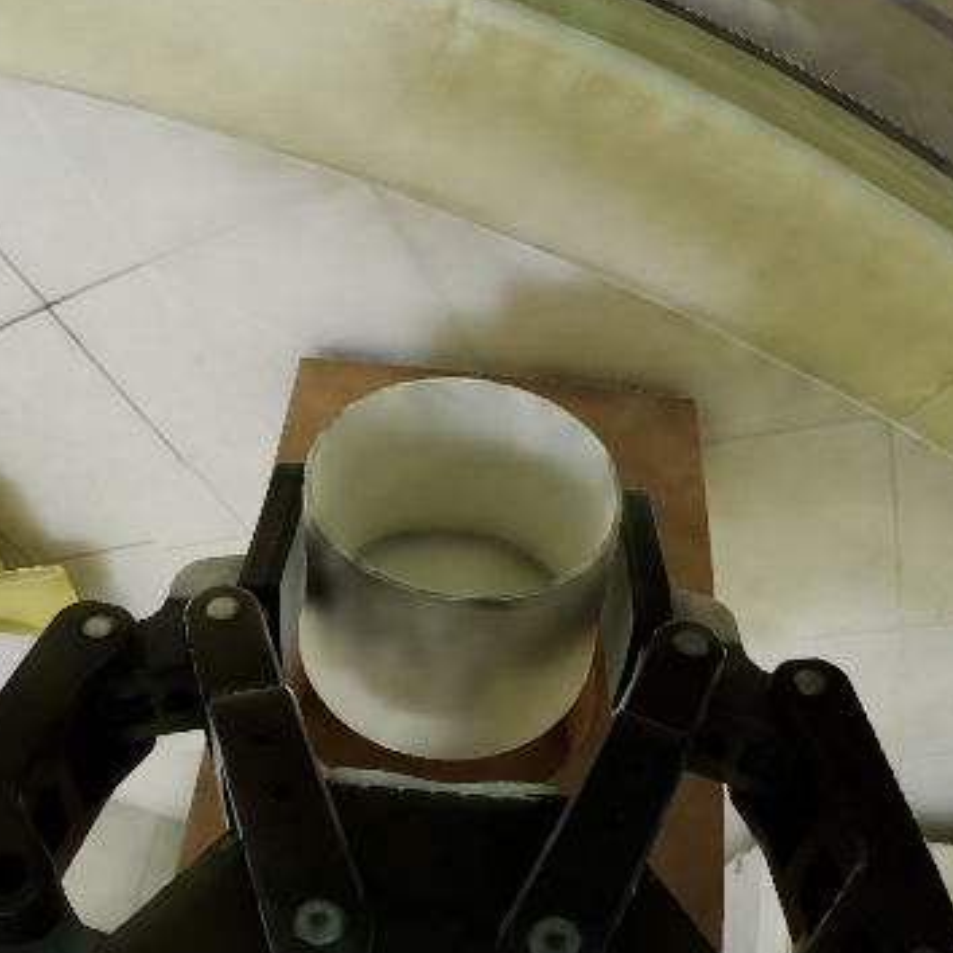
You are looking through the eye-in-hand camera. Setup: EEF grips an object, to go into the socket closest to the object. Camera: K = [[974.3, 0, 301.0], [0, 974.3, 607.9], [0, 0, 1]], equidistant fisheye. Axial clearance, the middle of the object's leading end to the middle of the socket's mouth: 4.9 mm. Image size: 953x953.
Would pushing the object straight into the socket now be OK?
Not yet. Move the object 6 mm toward the viewer. Then guide it straight in.
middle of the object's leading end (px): (445, 639)
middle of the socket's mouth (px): (440, 674)
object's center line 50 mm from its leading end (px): (459, 493)
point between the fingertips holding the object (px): (457, 504)
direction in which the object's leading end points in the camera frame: [0.07, 0.52, 0.85]
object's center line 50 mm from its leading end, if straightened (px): (463, 489)
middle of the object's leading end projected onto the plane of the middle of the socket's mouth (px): (443, 651)
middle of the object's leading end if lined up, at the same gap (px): (441, 662)
